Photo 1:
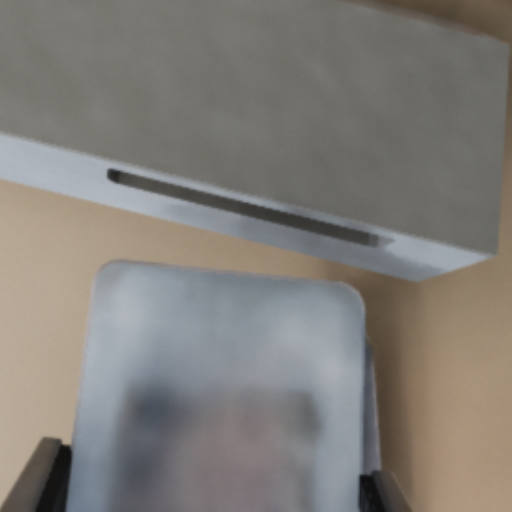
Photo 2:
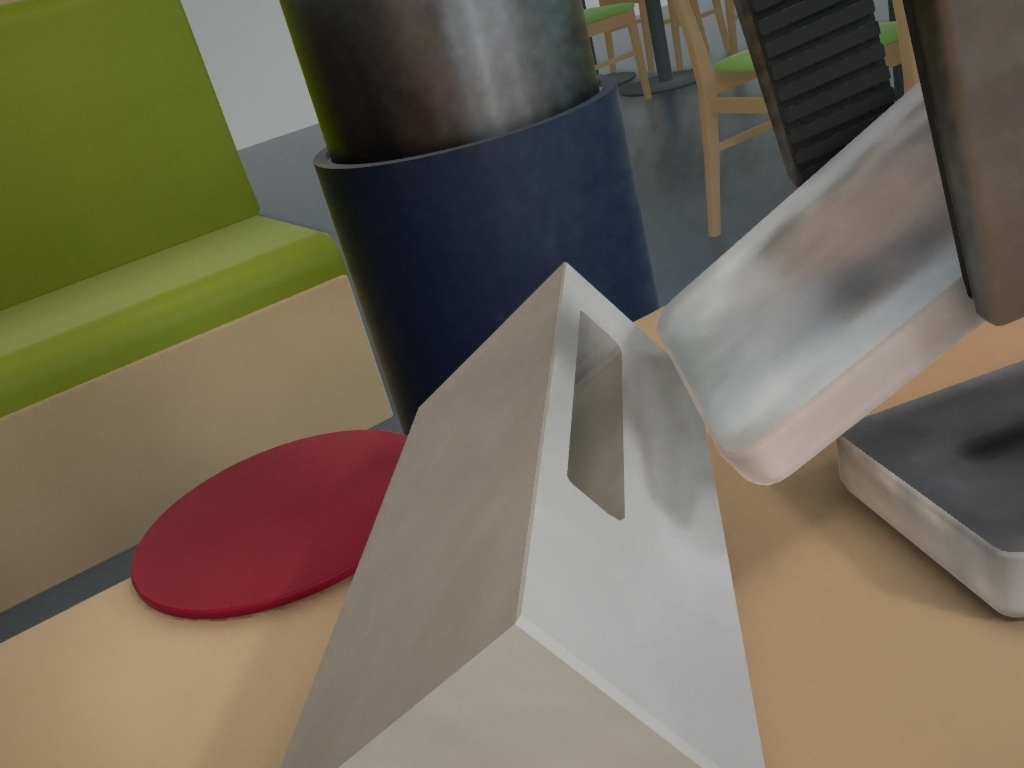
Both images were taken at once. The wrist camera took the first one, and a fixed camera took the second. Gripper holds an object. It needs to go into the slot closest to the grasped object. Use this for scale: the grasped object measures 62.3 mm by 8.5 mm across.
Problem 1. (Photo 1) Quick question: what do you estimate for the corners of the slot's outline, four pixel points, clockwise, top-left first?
(107, 167), (397, 240), (378, 249), (106, 181)

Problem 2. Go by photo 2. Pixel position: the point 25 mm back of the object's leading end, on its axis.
(809, 300)

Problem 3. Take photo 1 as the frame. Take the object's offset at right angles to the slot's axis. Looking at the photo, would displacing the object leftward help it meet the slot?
No

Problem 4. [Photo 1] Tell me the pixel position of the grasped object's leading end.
(229, 271)

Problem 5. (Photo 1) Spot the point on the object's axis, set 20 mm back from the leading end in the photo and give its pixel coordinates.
(222, 362)

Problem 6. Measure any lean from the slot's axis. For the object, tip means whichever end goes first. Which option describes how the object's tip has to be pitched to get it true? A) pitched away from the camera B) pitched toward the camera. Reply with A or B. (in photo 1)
A

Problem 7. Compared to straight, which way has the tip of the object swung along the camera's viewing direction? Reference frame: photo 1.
Toward the camera

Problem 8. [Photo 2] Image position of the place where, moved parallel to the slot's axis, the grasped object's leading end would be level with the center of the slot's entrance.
(644, 439)

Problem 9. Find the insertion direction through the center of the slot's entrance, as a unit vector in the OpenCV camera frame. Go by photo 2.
[-0.66, 0.64, 0.39]

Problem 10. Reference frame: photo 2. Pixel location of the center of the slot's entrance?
(599, 400)

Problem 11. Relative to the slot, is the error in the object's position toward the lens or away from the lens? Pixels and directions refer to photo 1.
Away from the lens

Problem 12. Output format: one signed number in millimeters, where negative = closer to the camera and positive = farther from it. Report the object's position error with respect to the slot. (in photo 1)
11.3

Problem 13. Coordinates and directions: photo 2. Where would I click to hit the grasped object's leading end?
(695, 396)

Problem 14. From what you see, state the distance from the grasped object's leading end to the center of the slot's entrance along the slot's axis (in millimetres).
12.4

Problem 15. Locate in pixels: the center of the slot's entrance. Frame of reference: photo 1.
(247, 209)

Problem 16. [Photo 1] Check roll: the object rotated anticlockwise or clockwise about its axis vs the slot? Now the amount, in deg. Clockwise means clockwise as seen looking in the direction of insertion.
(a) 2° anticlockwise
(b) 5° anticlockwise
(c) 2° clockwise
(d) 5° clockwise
b

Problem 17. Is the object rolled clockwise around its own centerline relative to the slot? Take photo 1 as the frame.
no

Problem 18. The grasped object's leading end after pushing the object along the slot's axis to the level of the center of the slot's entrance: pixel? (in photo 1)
(239, 219)

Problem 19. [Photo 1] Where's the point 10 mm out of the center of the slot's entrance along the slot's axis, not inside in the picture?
(239, 253)

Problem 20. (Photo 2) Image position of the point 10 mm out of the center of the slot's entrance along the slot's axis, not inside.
(639, 364)
